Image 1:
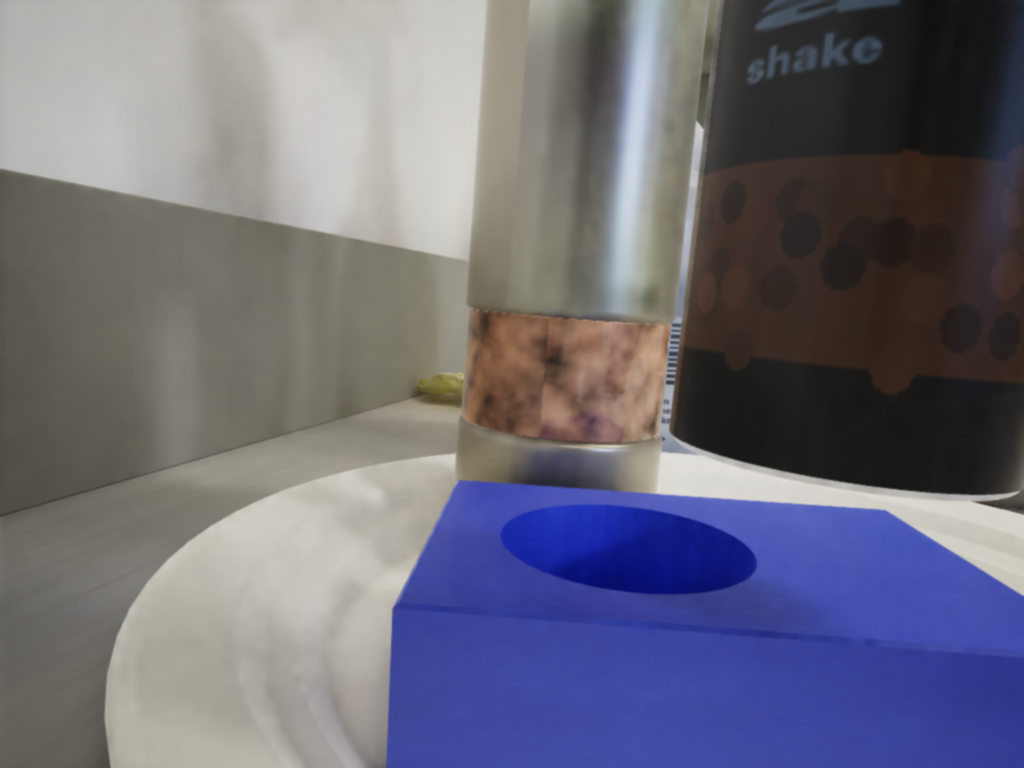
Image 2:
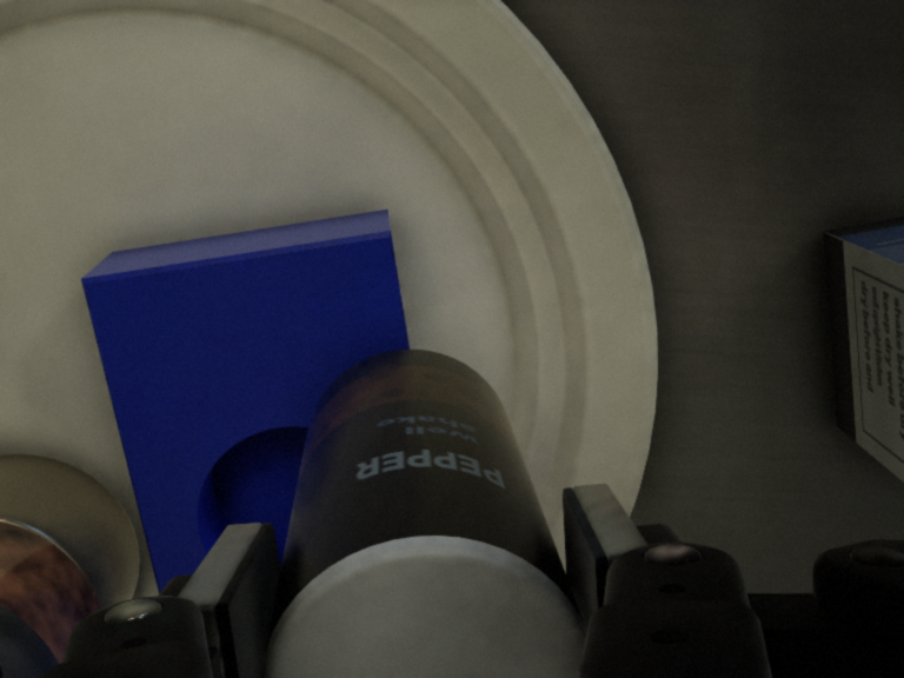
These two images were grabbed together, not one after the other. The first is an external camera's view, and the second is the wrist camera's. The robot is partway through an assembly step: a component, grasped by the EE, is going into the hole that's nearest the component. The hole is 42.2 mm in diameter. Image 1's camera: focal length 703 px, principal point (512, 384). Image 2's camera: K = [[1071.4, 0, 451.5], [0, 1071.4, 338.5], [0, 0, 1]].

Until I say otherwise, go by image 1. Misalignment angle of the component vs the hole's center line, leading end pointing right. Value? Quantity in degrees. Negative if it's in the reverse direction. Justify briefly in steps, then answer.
Leading end at (830, 457)
50 mm back along its center line: (890, 38)
If it were straight, that would be at (878, 36)
The difference has a component of 12.7 px right
At about 9.5 px/mm, that's 12.7 / 9.5 = 1.3 mm
Its rear end leans asin(1.3 / 50) = 1° that way, so its leading end points left
=> -1
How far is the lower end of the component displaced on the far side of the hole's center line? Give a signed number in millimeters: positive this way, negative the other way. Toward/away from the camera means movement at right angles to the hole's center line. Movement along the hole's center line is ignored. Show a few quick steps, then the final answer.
Image 1: leading end at (830, 457), hole at (625, 541)
Image 2: leading end at (409, 447), hole at (295, 517)
Let g be the gap along the axis, d the offset away from image 1's camera, and s the offset to the right in image 1
s ≈ 27.0 mm
In image 1 it looks 13.2 mm out along the axis: 0.95 g + 0.32 d - 0.04 s = 13.2
In image 2 it looks 19.8 mm across the axis (right is positive): -1.0 d - 0.06 s = 19.8
Solving: g = 22.2 mm, d = -21.4 mm
=> -21.4
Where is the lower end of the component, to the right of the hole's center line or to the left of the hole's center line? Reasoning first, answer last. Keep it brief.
Leading end at (830, 457), hole at (625, 541)
Gap along the axis ≈ 22.3 mm
Pushed straight in, it lands at (810, 626)
Its miss has a component of 189.7 px right
Scale that way ≈ 7.03 px/mm
Offset = 189.7 / 7.03 = 27.0 mm
=> right
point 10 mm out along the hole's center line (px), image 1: (629, 484)
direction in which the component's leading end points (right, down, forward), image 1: [-0.09, 0.99, 0.12]
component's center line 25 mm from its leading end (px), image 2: (413, 497)
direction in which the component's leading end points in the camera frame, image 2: [-0.07, -0.25, 0.97]
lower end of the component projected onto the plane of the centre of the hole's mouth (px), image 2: (405, 408)
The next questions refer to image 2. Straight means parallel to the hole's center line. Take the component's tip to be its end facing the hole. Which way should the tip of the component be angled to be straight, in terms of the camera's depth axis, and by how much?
Toward the camera, 2°
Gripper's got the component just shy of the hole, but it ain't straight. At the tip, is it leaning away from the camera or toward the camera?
Away
